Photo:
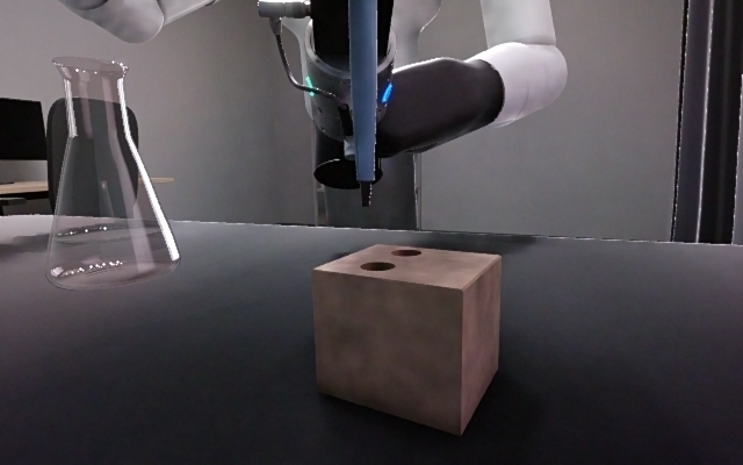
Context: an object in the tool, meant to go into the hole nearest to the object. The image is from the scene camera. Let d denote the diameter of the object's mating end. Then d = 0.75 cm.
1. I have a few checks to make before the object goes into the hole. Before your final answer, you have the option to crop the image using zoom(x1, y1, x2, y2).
zoom(280, 110, 470, 300)
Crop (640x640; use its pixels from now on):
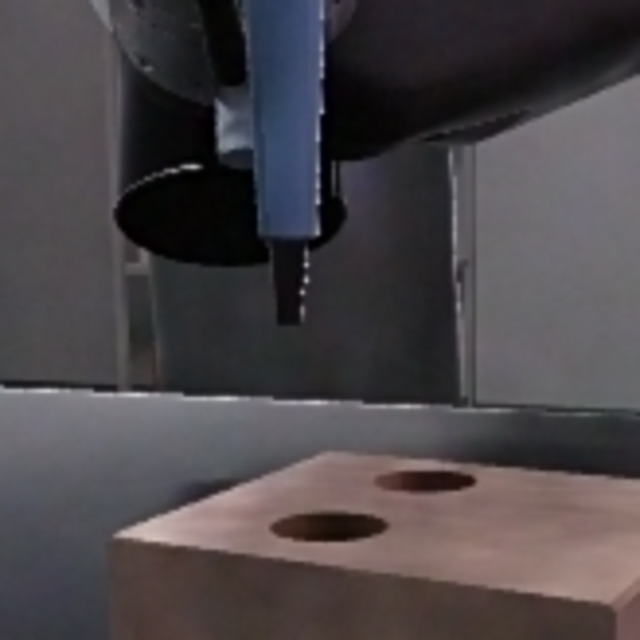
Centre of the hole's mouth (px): [329, 526]
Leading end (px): [289, 323]
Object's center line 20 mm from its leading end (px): [286, 122]
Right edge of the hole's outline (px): [388, 525]
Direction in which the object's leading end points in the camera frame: [0.01, 0.99, 0.15]
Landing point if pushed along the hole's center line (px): [294, 521]

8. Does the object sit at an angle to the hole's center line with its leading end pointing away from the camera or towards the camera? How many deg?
1° towards

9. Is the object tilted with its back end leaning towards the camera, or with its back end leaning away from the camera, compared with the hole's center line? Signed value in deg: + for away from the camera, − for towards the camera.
1

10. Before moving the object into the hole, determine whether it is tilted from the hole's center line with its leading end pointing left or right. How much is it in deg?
0°

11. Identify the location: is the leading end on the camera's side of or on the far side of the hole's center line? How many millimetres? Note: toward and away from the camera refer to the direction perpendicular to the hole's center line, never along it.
2.5 mm to the far side

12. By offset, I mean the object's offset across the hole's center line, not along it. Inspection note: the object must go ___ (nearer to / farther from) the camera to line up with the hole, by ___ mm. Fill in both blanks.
Nearer to, 2.5 mm
